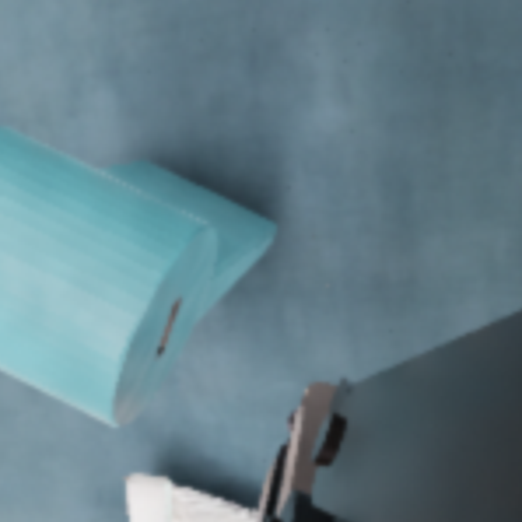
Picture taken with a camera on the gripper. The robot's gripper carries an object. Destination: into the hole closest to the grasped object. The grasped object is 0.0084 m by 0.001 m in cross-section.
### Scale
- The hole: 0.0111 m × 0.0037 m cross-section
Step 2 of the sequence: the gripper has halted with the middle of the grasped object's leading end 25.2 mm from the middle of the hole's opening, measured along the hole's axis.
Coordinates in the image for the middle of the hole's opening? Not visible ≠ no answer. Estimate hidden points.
(168, 328)
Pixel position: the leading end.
(289, 417)
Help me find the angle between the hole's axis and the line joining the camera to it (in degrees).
77 deg
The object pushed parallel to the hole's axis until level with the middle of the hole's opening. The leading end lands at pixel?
(156, 352)
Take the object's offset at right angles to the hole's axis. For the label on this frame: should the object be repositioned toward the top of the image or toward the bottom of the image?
Top
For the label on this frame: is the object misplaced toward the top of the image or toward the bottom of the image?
Bottom
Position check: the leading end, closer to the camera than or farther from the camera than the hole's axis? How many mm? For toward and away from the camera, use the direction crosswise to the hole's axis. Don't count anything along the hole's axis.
Unclear from this view: probably between 8 mm closer and 4 mm farther. I'd look again from closer, or from another side.
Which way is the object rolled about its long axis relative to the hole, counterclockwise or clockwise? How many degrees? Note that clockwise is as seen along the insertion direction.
Hard to tell from this view: somewhere between 17 deg clockwise and 16 deg counterclockwise. A closer look or another angle would help.
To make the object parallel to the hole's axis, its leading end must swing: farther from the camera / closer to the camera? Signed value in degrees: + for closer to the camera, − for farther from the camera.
1
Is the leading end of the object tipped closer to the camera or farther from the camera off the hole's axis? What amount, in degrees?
farther, 1 deg
